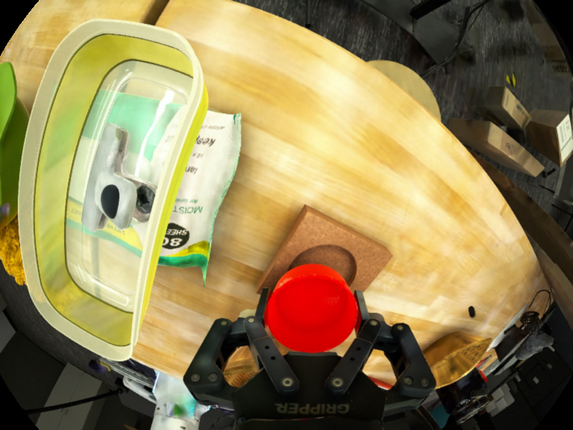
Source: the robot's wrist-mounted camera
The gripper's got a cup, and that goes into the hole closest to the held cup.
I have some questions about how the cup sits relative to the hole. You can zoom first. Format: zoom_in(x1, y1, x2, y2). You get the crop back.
zoom_in(230, 160, 420, 350)
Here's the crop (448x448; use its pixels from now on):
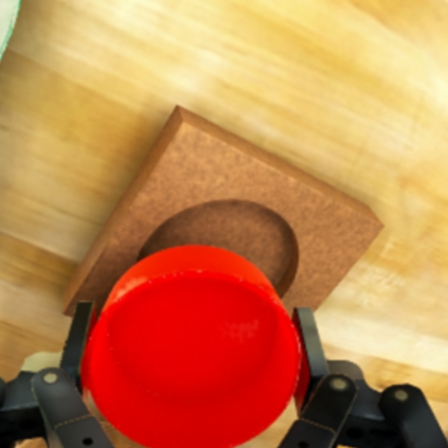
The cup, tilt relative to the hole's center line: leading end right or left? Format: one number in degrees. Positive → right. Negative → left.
3
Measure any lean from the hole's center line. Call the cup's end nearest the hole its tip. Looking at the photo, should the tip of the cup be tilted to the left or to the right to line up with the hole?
To the left.
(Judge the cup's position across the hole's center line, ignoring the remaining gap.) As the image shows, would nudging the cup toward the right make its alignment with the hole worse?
No
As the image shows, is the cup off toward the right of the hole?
No
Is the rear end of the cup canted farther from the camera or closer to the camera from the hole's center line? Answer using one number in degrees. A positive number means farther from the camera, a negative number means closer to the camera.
-20
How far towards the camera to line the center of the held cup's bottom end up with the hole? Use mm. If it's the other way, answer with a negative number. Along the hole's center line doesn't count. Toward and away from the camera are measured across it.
0.5
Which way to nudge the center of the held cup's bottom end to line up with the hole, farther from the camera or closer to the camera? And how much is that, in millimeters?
closer, 0.5 mm
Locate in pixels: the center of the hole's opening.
[218, 272]
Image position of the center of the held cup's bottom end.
[192, 328]
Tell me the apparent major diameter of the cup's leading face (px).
177 px
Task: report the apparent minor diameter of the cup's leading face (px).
157 px
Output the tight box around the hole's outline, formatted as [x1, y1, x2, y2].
[134, 199, 298, 332]
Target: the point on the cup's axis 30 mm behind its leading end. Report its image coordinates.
[193, 365]
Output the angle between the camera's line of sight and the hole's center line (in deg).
39 degrees
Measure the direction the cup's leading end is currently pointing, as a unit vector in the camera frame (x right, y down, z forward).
[0.09, -0.07, 0.99]
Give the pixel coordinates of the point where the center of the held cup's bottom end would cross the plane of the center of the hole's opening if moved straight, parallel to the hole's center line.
[183, 282]
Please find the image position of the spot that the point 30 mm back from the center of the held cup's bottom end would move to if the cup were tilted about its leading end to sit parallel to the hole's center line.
[203, 385]
